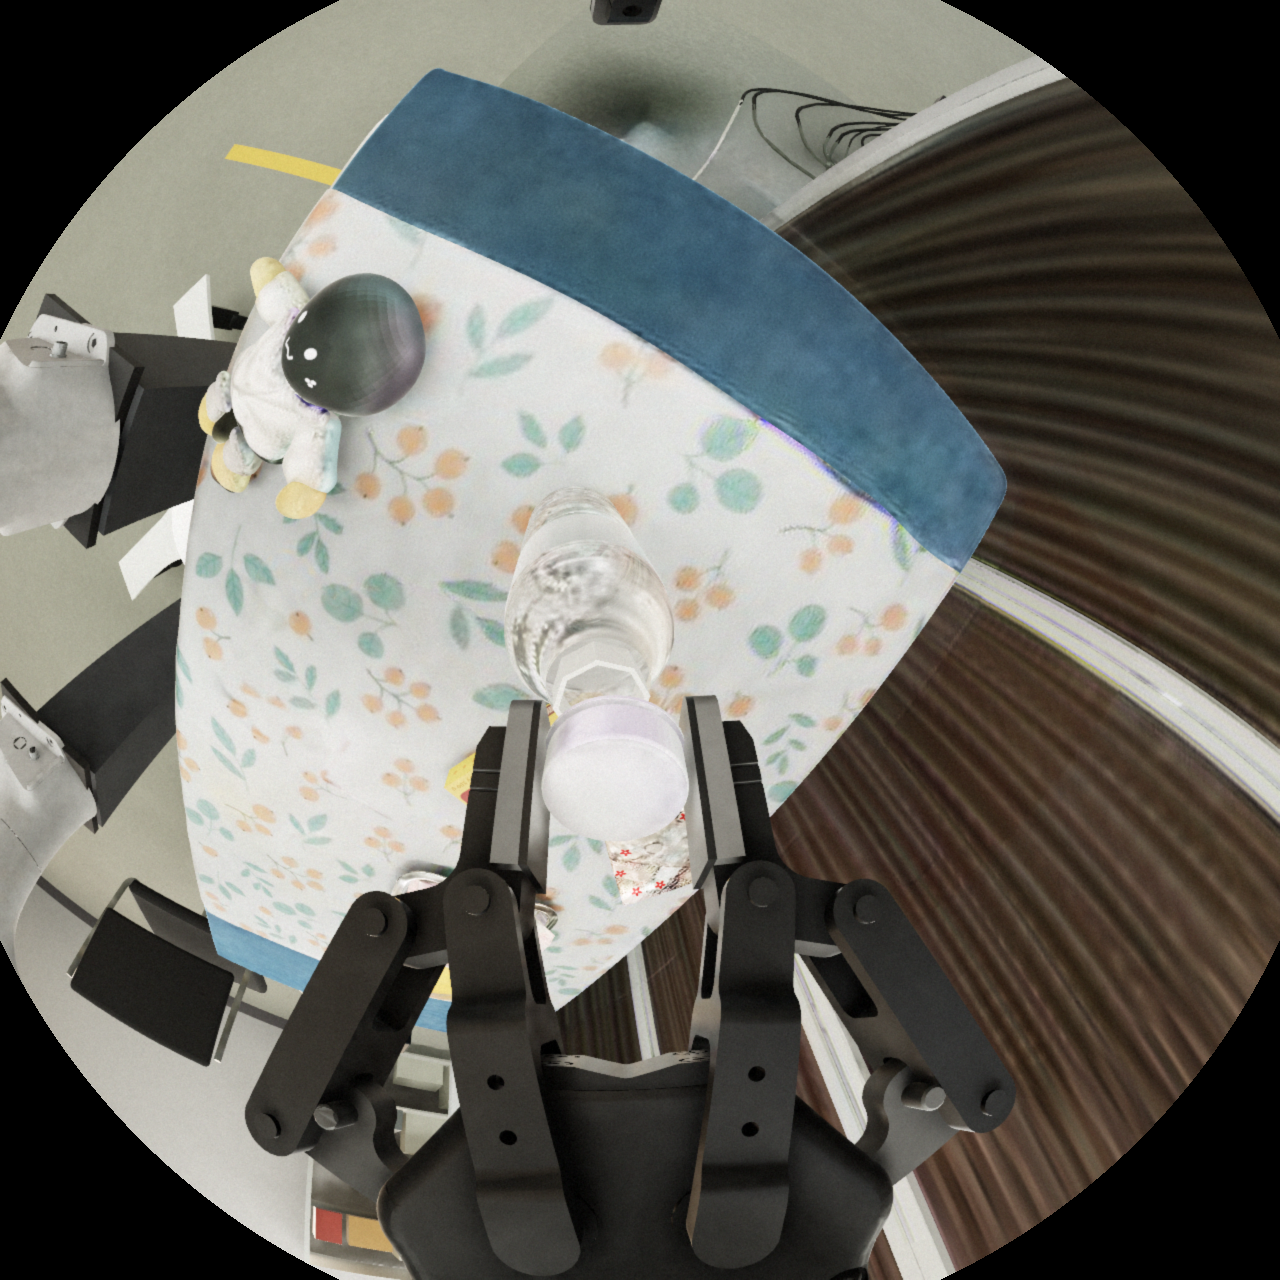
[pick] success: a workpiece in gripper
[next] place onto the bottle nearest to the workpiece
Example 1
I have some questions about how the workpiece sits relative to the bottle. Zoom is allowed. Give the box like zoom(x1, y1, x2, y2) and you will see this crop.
zoom(510, 560, 800, 850)
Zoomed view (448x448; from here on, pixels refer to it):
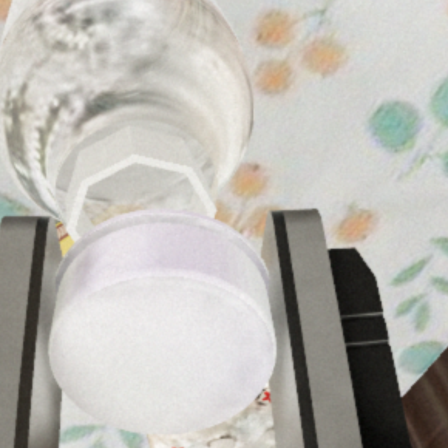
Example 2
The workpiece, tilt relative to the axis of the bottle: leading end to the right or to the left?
Right
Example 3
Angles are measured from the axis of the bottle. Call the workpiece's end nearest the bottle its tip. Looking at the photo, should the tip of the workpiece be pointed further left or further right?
It should be pointed further left.
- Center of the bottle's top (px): [141, 221]
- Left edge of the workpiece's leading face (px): [55, 309]
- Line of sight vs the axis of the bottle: 34 degrees
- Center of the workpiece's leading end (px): [162, 299]
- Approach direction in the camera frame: [-0.16, -0.44, 0.89]
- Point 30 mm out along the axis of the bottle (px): [162, 339]
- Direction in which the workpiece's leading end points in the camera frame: [-0.05, -0.44, 0.90]
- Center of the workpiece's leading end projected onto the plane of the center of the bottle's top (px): [146, 213]
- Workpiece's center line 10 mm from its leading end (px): [163, 346]
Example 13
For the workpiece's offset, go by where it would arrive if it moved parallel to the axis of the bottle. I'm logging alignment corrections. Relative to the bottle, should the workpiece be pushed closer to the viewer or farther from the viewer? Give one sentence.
It should be pushed farther from the viewer.
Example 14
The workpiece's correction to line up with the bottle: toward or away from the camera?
Away
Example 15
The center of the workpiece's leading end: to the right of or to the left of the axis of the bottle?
Right
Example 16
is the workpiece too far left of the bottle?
no
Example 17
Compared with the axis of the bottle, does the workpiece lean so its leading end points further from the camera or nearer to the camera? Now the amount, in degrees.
Further, 1 degree
